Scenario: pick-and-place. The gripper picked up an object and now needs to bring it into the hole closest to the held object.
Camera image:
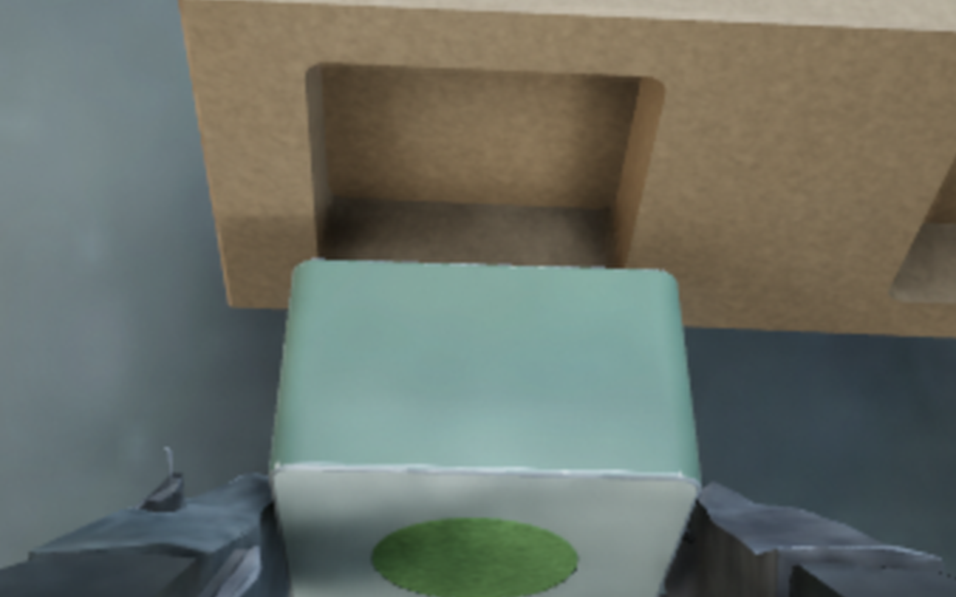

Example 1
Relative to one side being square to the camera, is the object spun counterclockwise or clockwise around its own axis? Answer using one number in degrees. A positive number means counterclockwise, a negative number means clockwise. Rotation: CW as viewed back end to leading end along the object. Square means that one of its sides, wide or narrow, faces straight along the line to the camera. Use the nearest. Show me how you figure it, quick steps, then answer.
Across its leading end, its midline runs from (303, 357) to (652, 368)
Square to the camera, that would run from (303, 361) to (652, 364)
So it's rolled about 2° clockwise
Answer: -2
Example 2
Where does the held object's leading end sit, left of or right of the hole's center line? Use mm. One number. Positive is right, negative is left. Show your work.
Leading end at (477, 362), hole at (477, 186)
Gap along the axis ≈ 21.3 mm
Pushed straight in, it lands at (480, 206)
Its miss has a component of 2.9 px right
Scale that way ≈ 8.56 px/mm
Offset = 2.9 / 8.56 = 0.3 mm
Answer: +0.3
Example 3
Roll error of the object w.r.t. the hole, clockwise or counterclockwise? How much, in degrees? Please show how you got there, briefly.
Across its leading end, its midline runs from (303, 357) to (652, 368)
Matched to the hole, that would run from (303, 357) to (651, 368)
So it's rolled about 0°
Answer: 0 deg
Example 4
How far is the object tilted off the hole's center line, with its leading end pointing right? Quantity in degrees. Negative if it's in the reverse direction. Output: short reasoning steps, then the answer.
Leading end at (477, 362)
20 mm back along its center line: (477, 546)
If it were straight, that would be at (475, 544)
The difference has a component of 1.9 px right
At about 10.46 px/mm, that's 1.9 / 10.46 = 0.2 mm
Its back end leans asin(0.2 / 20) = 1° that way, so its leading end points left
Answer: -1
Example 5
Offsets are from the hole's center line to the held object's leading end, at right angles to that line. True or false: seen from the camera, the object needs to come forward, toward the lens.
True
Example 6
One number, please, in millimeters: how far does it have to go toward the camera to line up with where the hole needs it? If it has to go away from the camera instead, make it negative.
+3.6 mm
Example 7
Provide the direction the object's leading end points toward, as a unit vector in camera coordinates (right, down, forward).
[0.02, -0.74, 0.67]
